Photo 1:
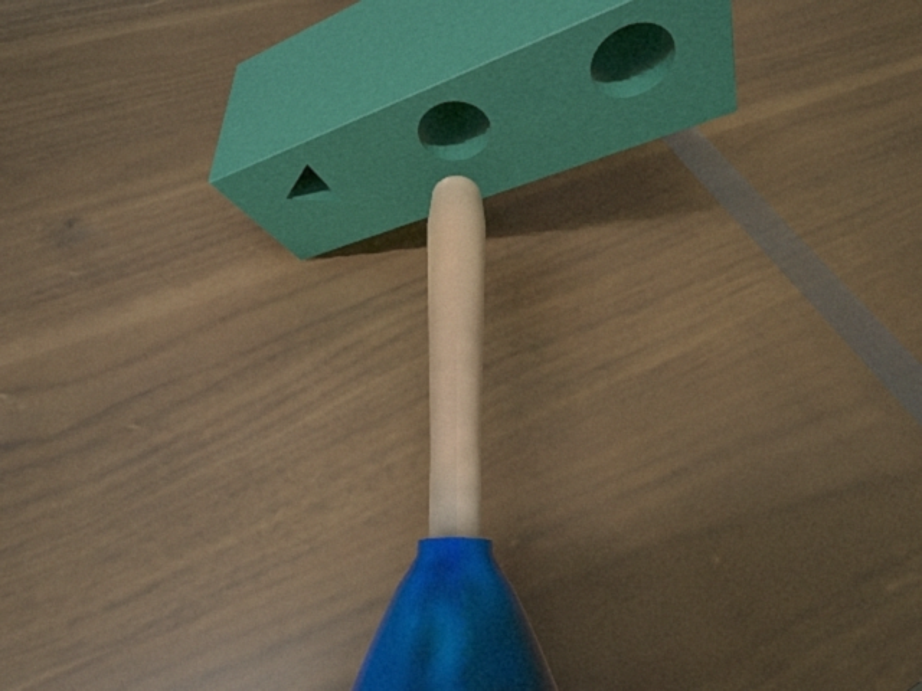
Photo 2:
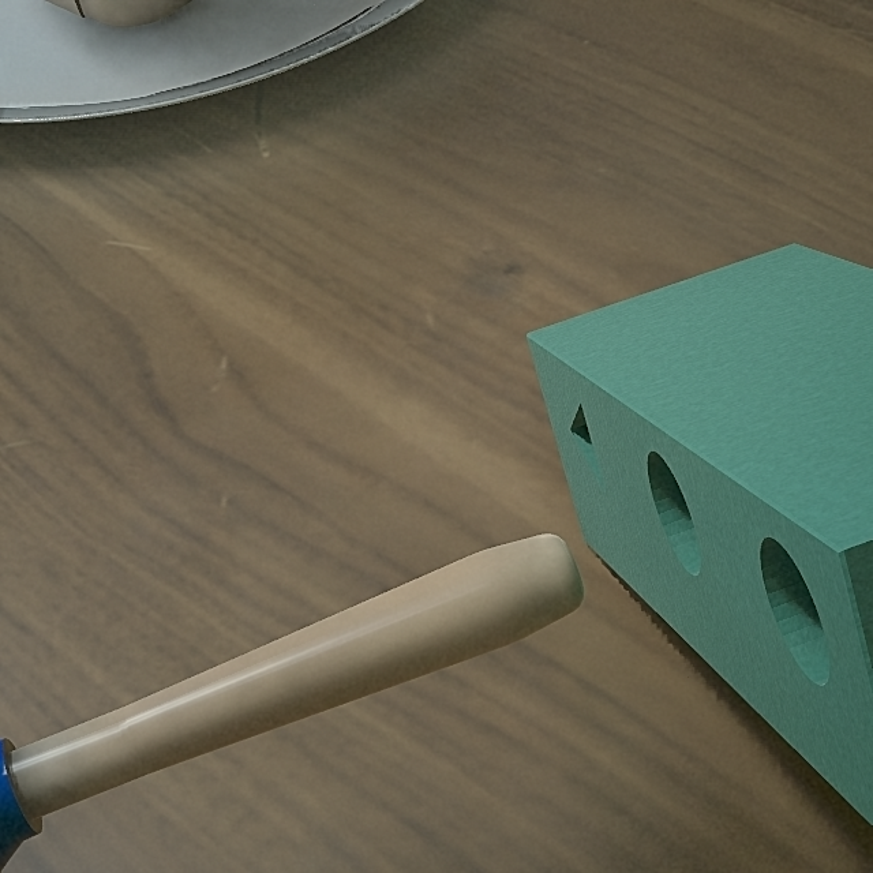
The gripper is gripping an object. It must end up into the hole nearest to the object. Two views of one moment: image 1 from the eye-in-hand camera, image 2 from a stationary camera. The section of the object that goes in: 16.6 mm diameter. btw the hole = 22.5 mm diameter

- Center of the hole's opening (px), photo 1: [454, 132]
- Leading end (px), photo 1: [456, 186]
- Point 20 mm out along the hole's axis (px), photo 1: [455, 180]
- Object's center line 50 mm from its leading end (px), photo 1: [455, 339]
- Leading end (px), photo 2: [574, 566]
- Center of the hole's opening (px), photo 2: [673, 513]
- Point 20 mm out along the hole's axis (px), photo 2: [564, 551]
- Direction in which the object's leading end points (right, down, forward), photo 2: [0.93, -0.37, 0.05]
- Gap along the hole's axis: 19 mm
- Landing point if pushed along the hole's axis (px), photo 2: [675, 530]
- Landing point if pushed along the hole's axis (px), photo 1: [455, 142]
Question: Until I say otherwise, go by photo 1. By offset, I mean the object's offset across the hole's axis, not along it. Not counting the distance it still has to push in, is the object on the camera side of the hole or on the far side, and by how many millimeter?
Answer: On the far side, 4 mm.
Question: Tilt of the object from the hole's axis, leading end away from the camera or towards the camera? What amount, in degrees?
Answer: Towards, 4.9°
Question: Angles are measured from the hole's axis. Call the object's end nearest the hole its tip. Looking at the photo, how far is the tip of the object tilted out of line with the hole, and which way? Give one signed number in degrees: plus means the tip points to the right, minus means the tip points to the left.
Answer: 1.6°
